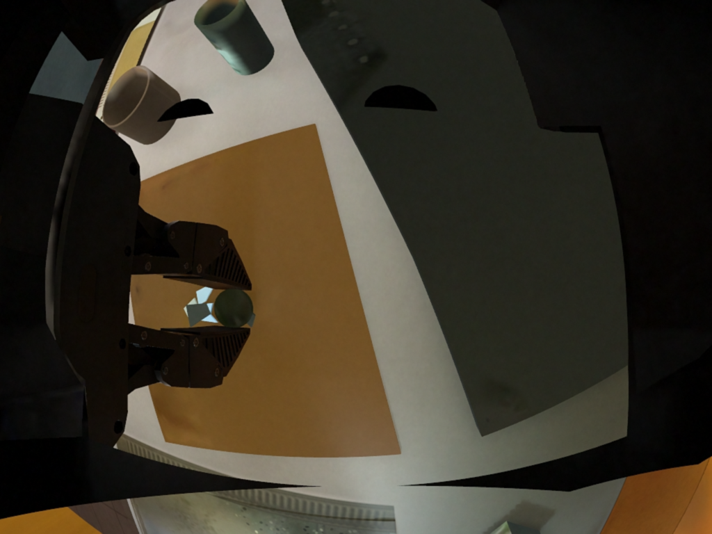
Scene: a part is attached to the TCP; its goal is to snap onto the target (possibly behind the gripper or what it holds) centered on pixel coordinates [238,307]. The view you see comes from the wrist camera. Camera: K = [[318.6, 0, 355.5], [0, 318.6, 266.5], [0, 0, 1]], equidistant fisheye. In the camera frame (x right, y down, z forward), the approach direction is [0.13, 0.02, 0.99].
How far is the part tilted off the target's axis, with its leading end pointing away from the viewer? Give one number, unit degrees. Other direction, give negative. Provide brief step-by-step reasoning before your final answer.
If it were straight, the part would be seen about 30° from end-on
It's seen about 19° from end-on
Its rear end leans 30 - 19 = 11° toward the viewer, so its leading end points away from the viewer
So: 11
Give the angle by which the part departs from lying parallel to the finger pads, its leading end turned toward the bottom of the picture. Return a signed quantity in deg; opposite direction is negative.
-7
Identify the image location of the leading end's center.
(235, 307)
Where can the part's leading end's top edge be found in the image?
(231, 288)
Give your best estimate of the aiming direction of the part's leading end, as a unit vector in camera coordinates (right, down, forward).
[-0.06, 0.03, 1.00]
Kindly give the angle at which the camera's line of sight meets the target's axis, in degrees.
29°
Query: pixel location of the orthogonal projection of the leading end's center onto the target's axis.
(234, 308)
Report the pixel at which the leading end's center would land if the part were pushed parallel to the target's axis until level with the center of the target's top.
(238, 307)
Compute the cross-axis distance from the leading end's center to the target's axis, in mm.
0.4 mm
